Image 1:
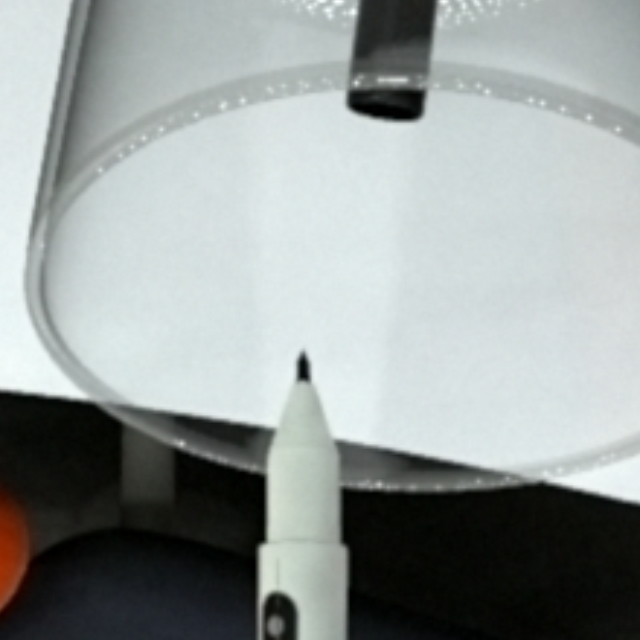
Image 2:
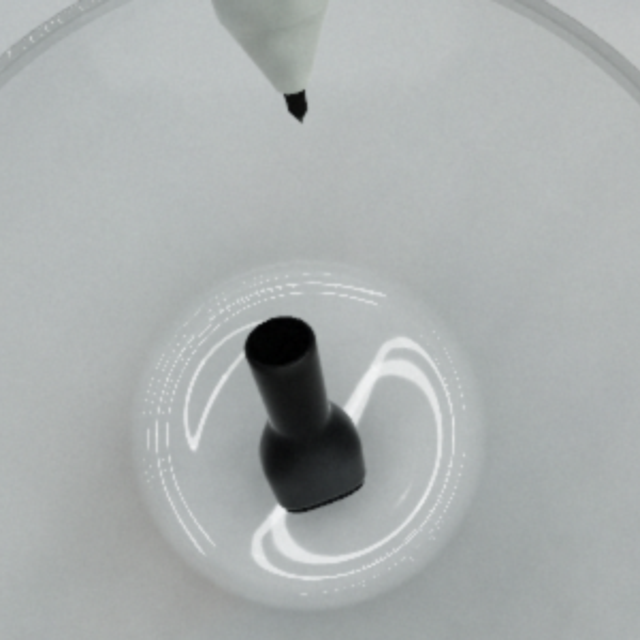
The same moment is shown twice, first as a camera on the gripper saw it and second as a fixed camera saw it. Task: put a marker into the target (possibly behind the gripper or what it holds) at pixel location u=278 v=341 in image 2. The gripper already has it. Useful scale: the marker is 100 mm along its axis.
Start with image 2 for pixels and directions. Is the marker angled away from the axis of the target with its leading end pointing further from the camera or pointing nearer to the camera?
further
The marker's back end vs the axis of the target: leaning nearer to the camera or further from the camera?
nearer
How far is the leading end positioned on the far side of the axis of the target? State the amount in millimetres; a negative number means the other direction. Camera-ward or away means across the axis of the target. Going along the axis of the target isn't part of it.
-3.6
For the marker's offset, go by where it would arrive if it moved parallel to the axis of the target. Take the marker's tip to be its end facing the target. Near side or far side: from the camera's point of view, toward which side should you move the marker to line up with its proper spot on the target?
Far side
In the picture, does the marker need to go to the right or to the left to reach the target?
It needs to go to the left.
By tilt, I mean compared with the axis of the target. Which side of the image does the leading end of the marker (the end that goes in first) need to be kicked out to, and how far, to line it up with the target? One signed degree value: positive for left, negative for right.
3°
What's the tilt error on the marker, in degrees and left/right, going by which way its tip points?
3° right
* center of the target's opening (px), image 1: (384, 111)
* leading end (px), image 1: (303, 347)
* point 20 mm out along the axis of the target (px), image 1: (366, 255)
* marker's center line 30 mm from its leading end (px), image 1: (303, 581)
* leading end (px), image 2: (301, 123)
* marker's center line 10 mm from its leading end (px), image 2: (281, 41)
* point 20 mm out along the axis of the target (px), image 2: (245, 230)
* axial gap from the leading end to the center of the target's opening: 33.8 mm
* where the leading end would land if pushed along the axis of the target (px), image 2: (340, 347)
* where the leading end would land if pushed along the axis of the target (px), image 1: (335, 93)
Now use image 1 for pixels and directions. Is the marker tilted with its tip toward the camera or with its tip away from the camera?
It's tilted 13° with its tip away from the camera.
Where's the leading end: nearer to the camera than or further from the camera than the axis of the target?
nearer
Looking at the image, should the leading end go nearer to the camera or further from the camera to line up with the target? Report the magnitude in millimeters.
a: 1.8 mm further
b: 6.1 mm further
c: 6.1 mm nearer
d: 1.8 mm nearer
b
